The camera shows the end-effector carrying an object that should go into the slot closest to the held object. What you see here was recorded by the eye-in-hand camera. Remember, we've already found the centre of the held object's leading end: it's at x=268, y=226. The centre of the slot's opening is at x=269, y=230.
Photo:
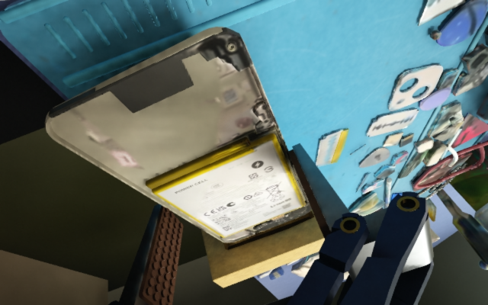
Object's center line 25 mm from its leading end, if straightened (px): x=265, y=215
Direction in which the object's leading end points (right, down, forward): [0.33, 0.51, 0.80]
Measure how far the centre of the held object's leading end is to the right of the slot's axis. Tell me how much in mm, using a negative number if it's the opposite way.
0
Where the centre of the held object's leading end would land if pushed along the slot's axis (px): x=269, y=230
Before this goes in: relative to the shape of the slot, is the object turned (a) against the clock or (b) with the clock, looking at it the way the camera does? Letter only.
b
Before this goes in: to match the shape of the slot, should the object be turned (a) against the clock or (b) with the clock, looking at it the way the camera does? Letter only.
a
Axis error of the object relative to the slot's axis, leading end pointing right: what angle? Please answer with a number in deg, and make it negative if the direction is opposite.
10
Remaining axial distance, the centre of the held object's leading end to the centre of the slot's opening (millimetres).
Can't tell exactly from this far: roughly 0 to 23 mm. A closer look would help.
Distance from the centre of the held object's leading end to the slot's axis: 0 mm
